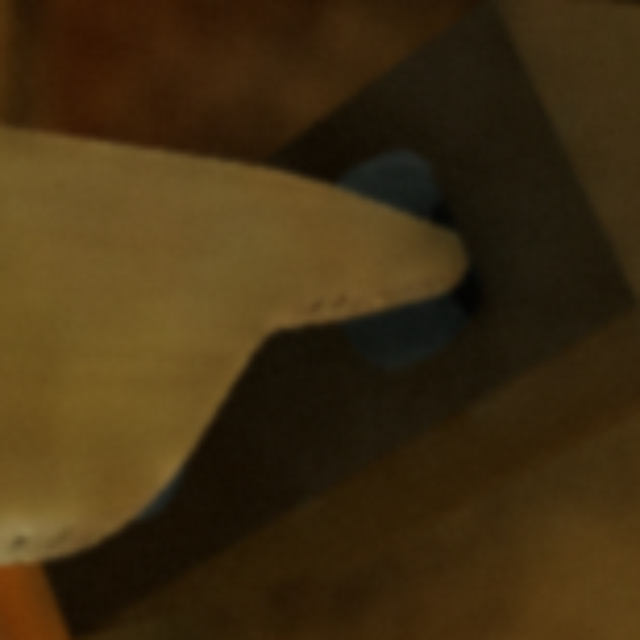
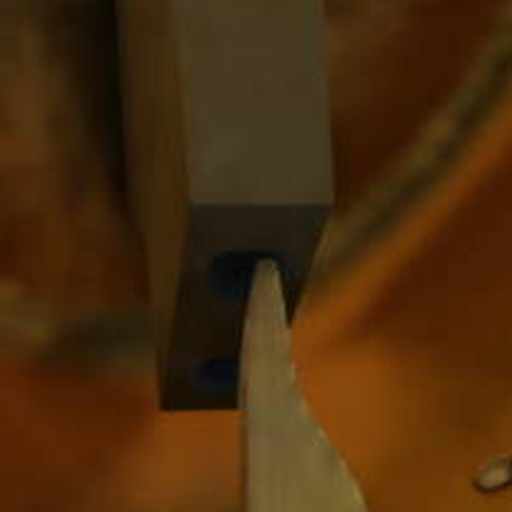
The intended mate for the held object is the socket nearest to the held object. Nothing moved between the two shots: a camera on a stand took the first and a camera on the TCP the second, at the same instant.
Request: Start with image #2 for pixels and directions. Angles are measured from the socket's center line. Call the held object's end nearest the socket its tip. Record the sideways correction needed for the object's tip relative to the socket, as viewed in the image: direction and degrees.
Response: Left, 3°
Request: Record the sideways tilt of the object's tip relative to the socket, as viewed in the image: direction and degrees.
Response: Right, 3°
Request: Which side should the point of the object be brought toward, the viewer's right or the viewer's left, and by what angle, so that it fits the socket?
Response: The viewer's left, 3°
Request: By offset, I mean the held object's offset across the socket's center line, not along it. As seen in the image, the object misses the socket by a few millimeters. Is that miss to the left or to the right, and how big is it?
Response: To the right, 3.6 mm
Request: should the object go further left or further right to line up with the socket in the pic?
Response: further left
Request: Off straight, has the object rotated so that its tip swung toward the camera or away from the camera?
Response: Away from the camera
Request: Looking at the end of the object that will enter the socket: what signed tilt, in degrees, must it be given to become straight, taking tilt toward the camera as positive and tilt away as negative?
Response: 5°
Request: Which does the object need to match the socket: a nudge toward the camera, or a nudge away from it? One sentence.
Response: It needs a nudge away from the camera.
